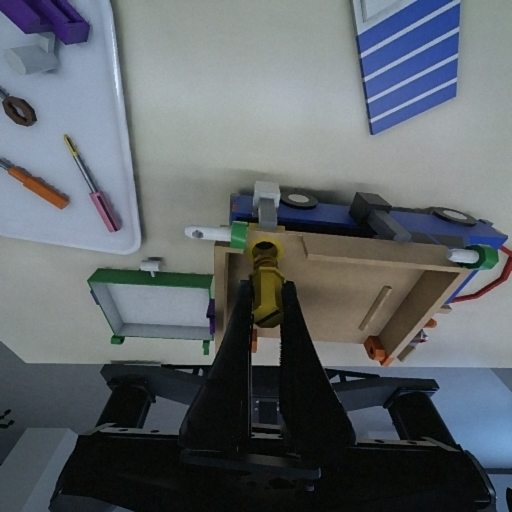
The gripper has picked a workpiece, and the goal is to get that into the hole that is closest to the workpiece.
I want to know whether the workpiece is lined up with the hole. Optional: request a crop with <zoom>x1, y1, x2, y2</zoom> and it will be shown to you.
<zoom>190, 220, 310, 340</zoom>
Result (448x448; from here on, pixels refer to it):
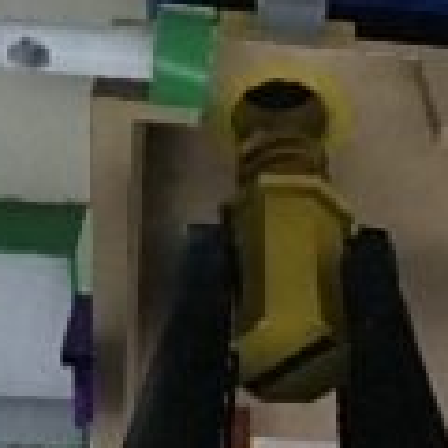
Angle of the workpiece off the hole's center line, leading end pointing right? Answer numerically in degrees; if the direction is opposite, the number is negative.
0
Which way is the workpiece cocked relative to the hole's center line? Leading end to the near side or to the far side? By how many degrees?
Far side, 1°
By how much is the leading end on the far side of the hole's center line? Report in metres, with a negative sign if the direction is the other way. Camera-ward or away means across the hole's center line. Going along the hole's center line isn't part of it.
0.0063
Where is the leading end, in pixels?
[281, 156]
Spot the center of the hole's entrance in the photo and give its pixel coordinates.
[279, 124]
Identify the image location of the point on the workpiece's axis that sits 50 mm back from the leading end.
[289, 353]
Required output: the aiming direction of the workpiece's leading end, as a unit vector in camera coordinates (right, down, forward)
[0.01, -0.58, 0.81]
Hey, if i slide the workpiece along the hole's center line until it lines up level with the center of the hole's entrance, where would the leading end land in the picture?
[281, 149]
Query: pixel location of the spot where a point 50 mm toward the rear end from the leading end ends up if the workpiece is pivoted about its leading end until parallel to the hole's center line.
[291, 355]
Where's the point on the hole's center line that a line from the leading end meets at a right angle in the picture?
[280, 130]
